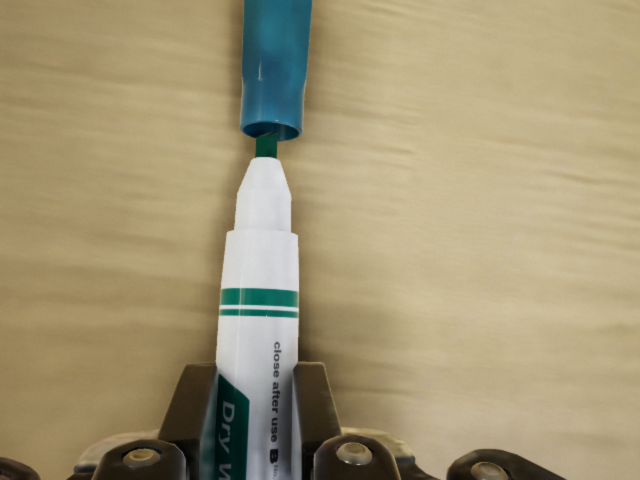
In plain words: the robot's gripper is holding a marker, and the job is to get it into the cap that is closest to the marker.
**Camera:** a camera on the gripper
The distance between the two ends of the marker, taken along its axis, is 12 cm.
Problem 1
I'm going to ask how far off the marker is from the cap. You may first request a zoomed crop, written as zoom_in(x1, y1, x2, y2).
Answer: zoom_in(210, 70, 360, 220)
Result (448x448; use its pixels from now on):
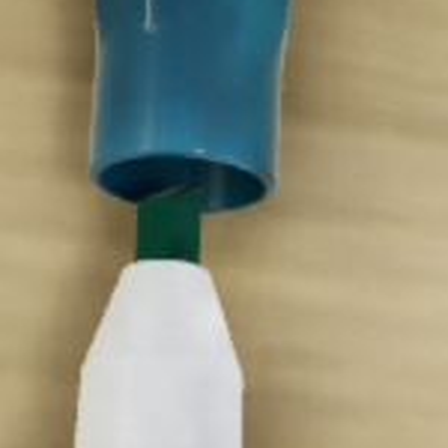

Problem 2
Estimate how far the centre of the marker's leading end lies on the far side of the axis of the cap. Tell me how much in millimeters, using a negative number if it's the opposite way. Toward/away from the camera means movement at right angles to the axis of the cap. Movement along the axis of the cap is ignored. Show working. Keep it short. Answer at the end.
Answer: Leading end at x=177, y=179, cap at x=182, y=184
Gap along the axis ≈ 0.2 mm
Pushed straight in, it lands at x=177, y=177
Its miss has a component of 7.4 px closer to the camera
Scale that way ≈ 4.25 px/mm
Offset = 7.4 / 4.25 = 1.7 mm
Answer: -1.7

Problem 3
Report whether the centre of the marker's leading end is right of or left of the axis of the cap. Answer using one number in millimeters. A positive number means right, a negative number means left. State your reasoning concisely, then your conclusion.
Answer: Leading end at x=177, y=179, cap at x=182, y=184
Gap along the axis ≈ 0.2 mm
Pushed straight in, it lands at x=177, y=177
Its miss has a component of 5.1 px left
Scale that way ≈ 13.0 px/mm
Offset = 5.1 / 13.0 = 0.4 mm
Answer: -0.4

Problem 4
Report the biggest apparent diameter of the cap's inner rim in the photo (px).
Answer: 167

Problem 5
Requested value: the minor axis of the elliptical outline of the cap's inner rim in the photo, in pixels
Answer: 54

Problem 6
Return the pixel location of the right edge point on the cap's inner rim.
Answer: x=266, y=190

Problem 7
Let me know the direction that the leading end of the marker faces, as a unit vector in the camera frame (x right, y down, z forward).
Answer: [0.03, -0.99, 0.15]

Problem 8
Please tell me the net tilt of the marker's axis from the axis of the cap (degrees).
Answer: 1

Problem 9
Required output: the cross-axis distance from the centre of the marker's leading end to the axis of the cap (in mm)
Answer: 1.8
